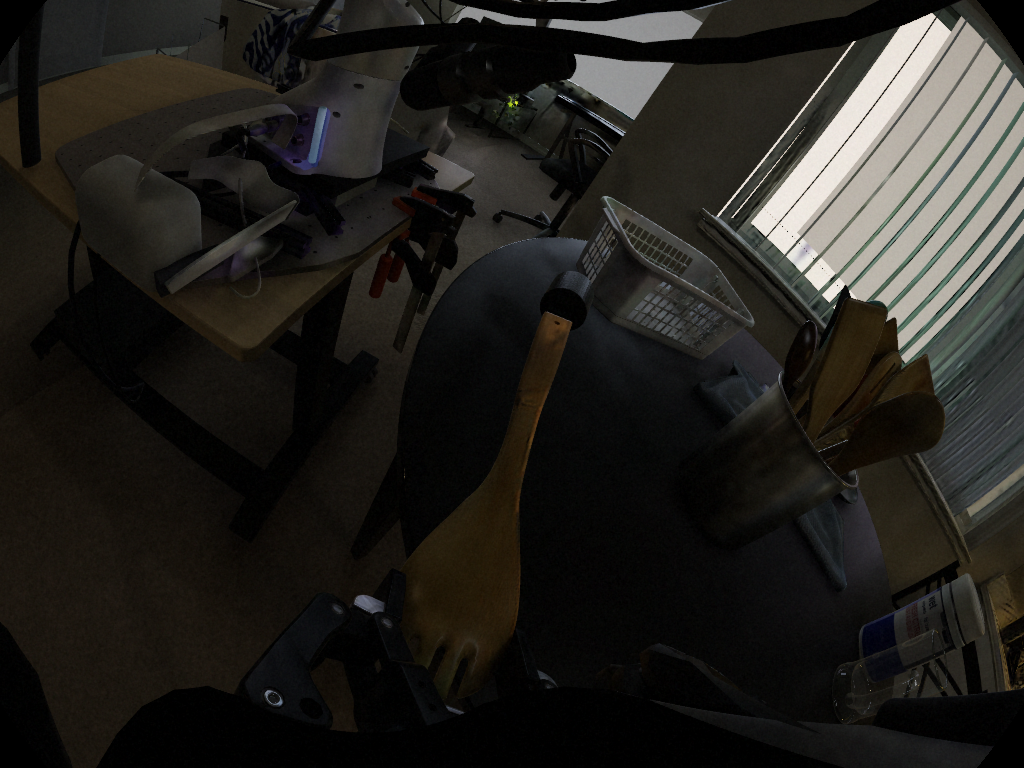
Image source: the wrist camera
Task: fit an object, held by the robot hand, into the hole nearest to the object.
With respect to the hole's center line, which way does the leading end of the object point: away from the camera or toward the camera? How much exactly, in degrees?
0 deg
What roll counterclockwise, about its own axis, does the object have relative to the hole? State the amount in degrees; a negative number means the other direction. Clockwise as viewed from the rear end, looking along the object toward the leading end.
-2
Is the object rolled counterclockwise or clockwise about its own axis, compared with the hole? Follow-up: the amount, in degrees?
clockwise, 2 deg
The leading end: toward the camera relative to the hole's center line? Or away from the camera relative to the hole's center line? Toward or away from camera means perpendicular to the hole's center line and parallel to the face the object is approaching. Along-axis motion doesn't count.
toward
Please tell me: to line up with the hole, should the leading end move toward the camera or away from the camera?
away
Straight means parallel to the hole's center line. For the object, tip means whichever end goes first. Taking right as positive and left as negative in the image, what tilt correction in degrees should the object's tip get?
4°
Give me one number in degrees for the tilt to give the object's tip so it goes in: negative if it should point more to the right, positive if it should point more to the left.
-4°
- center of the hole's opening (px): (562, 310)
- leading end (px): (557, 319)
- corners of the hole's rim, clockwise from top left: (551, 300), (578, 311), (574, 320), (547, 309)
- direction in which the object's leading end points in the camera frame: [0.25, -0.61, 0.75]
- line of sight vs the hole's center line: 29 deg
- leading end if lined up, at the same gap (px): (554, 327)
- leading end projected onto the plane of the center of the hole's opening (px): (565, 302)
